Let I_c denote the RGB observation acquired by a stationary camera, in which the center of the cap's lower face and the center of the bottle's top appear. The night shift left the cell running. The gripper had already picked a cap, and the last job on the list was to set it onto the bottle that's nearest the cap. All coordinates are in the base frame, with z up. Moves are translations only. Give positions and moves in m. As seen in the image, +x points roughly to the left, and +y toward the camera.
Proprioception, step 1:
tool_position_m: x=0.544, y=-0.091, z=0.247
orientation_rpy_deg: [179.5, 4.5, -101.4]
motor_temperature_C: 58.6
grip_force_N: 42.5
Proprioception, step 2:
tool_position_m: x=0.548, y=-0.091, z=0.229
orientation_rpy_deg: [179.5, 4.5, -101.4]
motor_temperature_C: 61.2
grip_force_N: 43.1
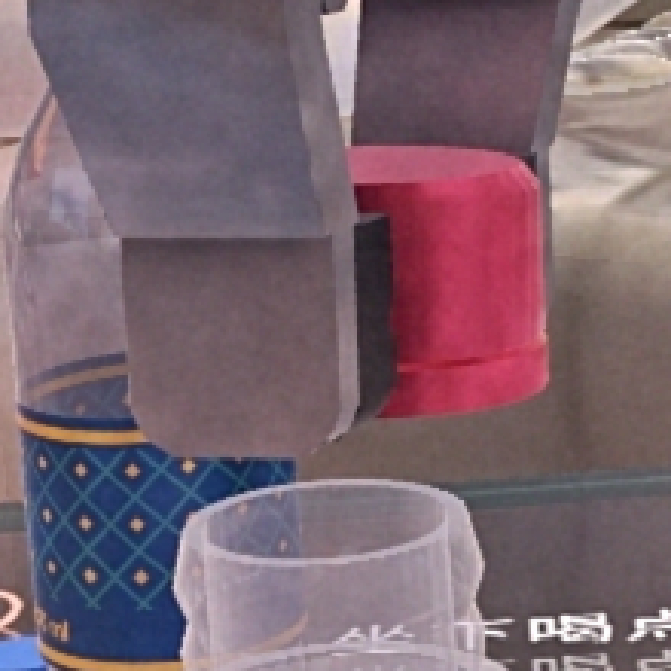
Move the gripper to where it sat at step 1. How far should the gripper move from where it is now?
x=-0.004, y=0.000, z=0.018

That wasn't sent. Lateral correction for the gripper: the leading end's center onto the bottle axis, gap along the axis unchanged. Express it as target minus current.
x=0.005, y=0.002, z=0.000
